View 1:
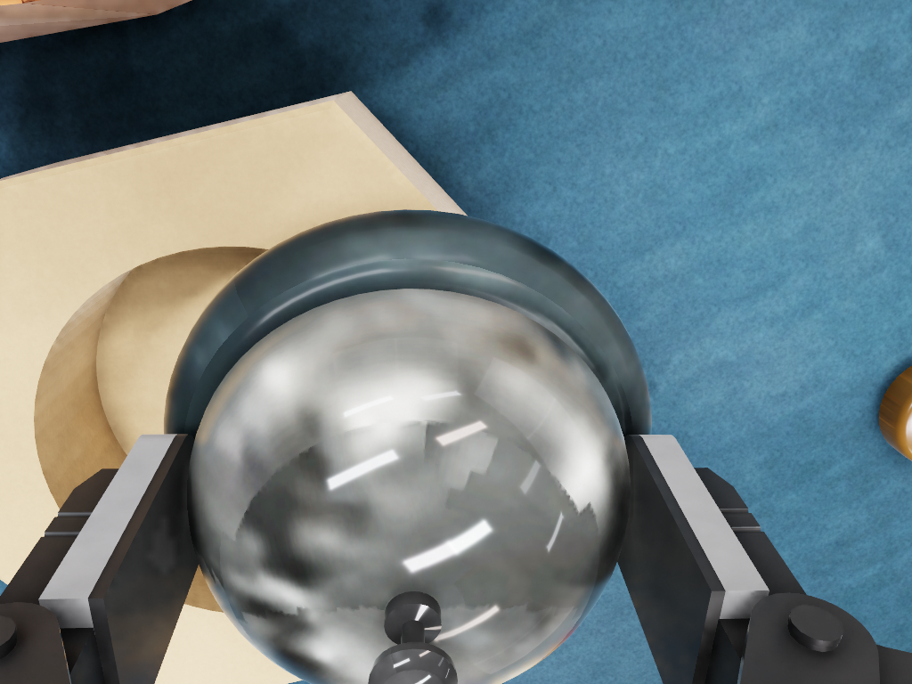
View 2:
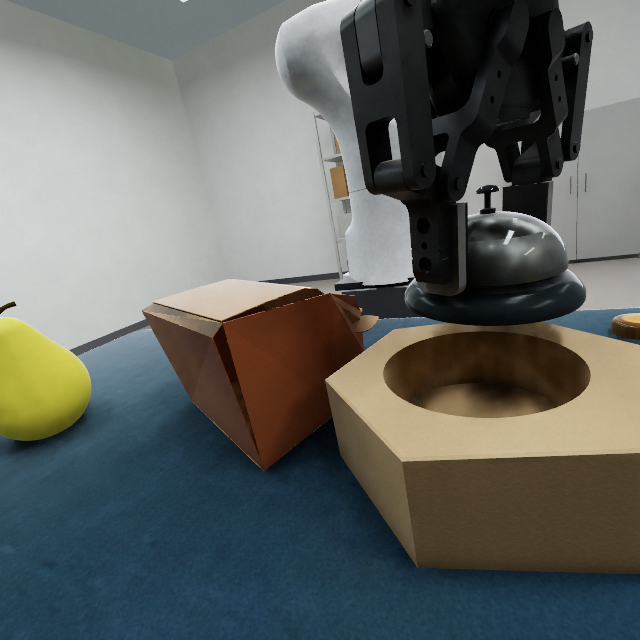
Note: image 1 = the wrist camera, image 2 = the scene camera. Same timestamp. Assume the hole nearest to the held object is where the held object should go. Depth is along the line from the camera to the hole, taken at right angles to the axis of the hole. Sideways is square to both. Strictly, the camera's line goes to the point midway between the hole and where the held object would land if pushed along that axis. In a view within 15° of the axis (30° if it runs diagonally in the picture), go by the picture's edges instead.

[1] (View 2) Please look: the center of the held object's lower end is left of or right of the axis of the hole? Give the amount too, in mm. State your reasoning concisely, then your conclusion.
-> Leading end at (486,295), hole at (475,364)
Gap along the axis ≈ 22.1 mm
Pushed straight in, it lands at (488,335)
Its miss has a component of 15.2 px right
Scale that way ≈ 2.24 px/mm
Offset = 15.2 / 2.24 = 6.8 mm
So: 6.8 mm right
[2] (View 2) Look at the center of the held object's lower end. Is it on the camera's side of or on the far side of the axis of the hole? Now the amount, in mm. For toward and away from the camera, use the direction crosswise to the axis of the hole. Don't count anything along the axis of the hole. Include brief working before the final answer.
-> View 2: leading end at (486,295), hole at (475,364)
View 1: leading end at (412,440), hole at (248,447)
Let g be the gap along the axis, d the offset away from view 2's camera, and s the offset to the right in view 2
s ≈ 6.8 mm
In view 2 it looks 35.2 mm out along the axis: 0.9 g + 0.44 d - 0.01 s = 35.2
In view 1 it looks -10.6 mm out along the axis: 0.5 g - 0.72 d + 0.49 s = -10.6
Solving: g = 22.2 mm, d = 34.8 mm
So: 34.8 mm to the far side
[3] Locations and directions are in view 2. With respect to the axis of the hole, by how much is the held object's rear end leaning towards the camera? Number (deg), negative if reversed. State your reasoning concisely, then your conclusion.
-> If it were straight, the held object would be seen about 74° from end-on
It's seen about 72° from end-on
Its rear end leans 74 - 72 = 2° towards the camera, so its leading end points away from the camera
So: 2
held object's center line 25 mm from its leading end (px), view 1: (413,531)
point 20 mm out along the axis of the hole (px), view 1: (226,500)
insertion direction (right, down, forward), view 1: [-0.06, -0.34, 0.94]
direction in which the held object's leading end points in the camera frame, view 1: [-0.06, -0.41, 0.91]
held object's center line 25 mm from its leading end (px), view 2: (487,246)
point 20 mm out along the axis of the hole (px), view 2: (472,323)
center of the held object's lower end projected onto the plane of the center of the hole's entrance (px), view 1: (411,389)
